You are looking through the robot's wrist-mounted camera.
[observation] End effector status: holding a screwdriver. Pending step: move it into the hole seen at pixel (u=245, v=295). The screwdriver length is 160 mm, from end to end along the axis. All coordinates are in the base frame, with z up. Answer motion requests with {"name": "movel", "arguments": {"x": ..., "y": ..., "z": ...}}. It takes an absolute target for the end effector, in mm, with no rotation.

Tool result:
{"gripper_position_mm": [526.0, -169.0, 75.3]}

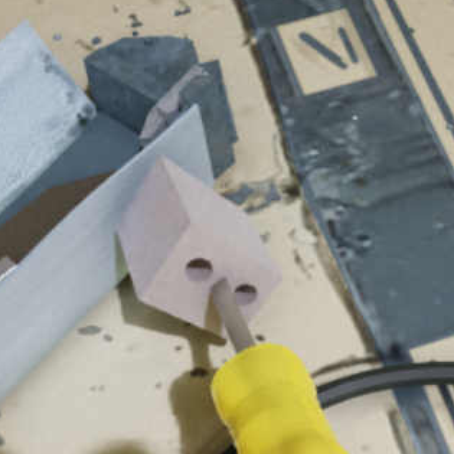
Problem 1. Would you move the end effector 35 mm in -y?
{"name": "movel", "arguments": {"x": 526.0, "y": -204.0, "z": 75.3}}
